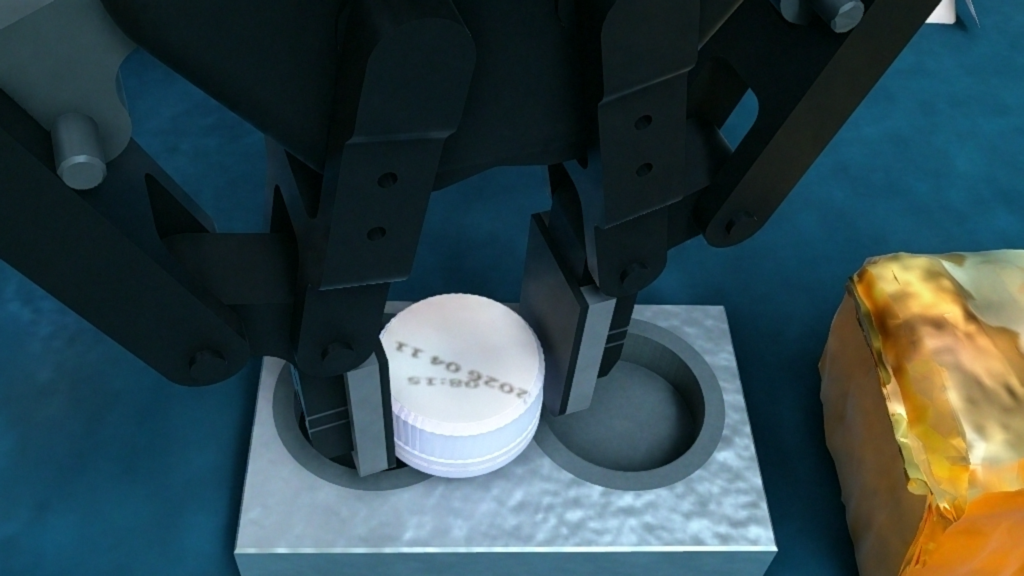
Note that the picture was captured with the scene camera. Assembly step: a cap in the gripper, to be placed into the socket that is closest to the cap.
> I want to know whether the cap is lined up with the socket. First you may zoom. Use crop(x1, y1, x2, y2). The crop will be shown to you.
crop(290, 76, 790, 576)
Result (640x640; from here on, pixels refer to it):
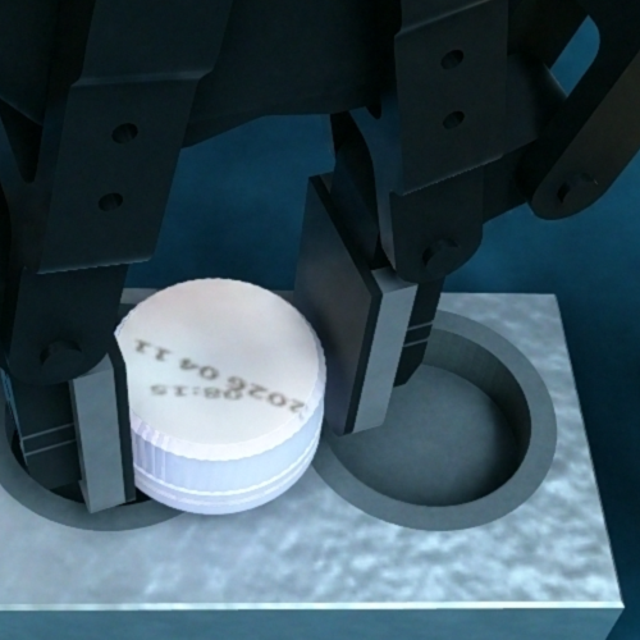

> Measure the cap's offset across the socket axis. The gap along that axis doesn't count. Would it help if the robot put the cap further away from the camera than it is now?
Yes

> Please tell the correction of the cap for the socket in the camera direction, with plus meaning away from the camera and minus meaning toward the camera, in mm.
+3 mm

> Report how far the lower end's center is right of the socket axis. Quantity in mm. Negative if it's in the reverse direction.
15

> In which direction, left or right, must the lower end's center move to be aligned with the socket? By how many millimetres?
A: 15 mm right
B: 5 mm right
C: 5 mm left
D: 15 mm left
D
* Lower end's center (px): (213, 420)
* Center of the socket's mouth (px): (115, 409)
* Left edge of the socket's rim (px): (4, 411)
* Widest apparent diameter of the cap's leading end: 214 px
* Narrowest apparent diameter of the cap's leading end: 180 px
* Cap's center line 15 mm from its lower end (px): (215, 363)
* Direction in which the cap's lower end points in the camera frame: [-0.06, 0.64, 0.77]
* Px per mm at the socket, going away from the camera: 5.4
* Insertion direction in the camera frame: [-0.07, 0.64, 0.77]
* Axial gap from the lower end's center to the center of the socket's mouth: 1 mm
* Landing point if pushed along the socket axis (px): (213, 425)
